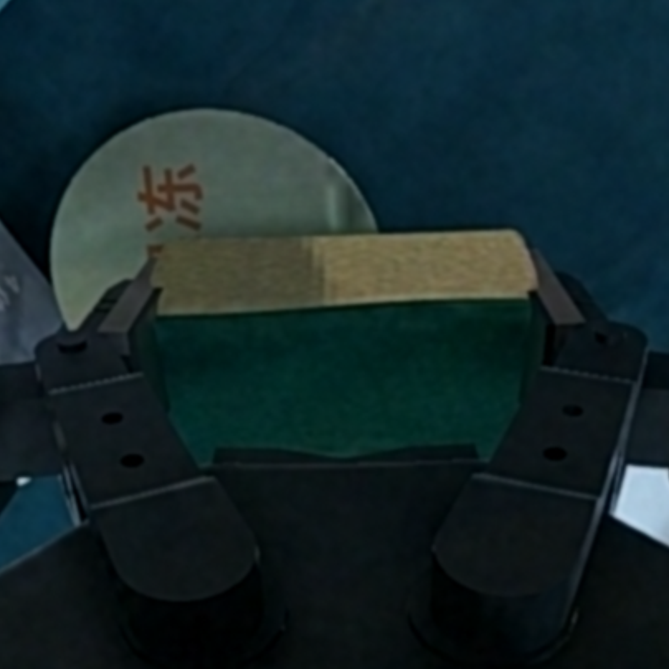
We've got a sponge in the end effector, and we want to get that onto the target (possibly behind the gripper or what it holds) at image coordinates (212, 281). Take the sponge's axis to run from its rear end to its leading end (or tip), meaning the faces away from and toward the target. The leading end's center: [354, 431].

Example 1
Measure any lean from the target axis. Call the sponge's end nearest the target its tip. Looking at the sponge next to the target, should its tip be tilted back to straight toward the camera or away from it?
Its tip should be tilted back away from the camera.
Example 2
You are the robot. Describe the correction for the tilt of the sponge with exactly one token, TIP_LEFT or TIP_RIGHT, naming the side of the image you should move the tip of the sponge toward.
TIP_RIGHT
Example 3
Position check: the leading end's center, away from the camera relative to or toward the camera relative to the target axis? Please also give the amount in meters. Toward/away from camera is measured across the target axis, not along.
away, 0.0266 m
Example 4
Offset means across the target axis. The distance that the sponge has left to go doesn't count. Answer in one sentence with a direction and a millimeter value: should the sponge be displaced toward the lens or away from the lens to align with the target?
It should be displaced 26.6 mm toward the lens.
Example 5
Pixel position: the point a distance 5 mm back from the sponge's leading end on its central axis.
[354, 446]
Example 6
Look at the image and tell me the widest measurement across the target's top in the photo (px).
341 px
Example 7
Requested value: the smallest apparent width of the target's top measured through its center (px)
309 px
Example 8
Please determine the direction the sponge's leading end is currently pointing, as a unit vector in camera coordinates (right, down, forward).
[-0.03, -0.42, 0.91]
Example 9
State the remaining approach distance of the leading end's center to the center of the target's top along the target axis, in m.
0.0126 m
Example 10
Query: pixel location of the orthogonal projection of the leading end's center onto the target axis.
[202, 302]
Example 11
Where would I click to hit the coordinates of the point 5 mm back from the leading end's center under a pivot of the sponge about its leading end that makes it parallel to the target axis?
[354, 443]
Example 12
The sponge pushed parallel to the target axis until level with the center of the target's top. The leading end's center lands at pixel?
[353, 404]
